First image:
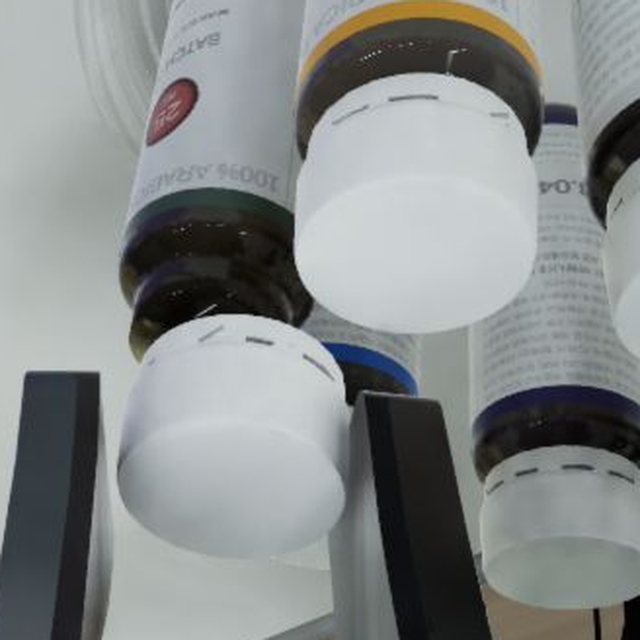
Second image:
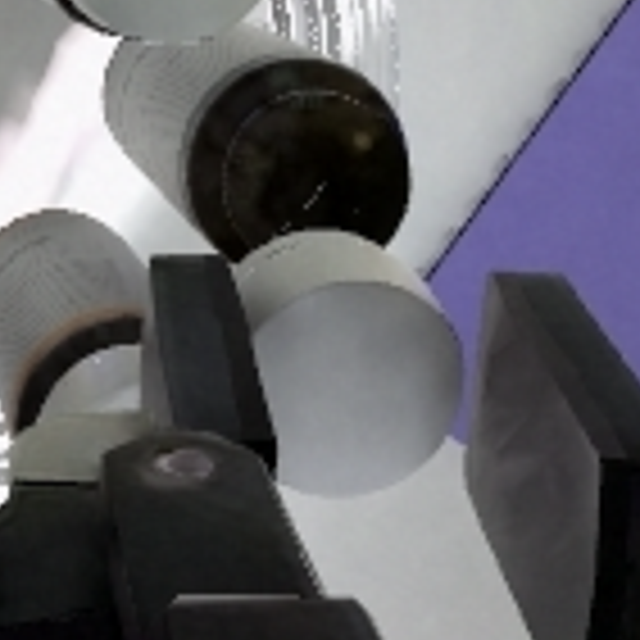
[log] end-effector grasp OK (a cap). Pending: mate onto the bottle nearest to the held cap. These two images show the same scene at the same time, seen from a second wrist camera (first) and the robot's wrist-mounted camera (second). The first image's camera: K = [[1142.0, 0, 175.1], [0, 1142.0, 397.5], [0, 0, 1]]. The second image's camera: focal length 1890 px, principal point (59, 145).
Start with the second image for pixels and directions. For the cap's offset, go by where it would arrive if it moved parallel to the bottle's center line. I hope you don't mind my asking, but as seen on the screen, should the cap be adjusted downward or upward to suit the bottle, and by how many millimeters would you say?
Upward, 11.3 mm
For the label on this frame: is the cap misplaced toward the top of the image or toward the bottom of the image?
Bottom
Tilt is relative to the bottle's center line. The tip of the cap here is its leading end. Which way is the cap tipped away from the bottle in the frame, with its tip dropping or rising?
rising
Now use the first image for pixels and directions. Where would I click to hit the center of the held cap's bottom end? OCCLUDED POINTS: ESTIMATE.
(240, 388)
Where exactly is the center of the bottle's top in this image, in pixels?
(207, 349)
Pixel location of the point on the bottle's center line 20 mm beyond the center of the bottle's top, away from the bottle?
(184, 502)
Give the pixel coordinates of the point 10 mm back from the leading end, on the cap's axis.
(232, 466)
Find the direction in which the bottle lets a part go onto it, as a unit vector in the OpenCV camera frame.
[0.13, -0.82, 0.56]
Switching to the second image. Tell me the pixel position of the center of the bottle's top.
(323, 188)
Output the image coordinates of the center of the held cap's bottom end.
(312, 331)
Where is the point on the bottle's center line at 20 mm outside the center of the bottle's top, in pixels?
(383, 229)
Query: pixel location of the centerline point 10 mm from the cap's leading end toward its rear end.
(339, 375)
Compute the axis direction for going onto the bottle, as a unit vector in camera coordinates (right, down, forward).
[-0.13, -0.17, 0.98]
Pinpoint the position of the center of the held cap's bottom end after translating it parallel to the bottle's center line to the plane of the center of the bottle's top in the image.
(279, 299)
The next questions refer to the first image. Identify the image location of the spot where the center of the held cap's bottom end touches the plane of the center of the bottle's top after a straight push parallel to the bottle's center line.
(252, 291)
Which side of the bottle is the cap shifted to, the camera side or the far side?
The camera side, 11.4 mm.
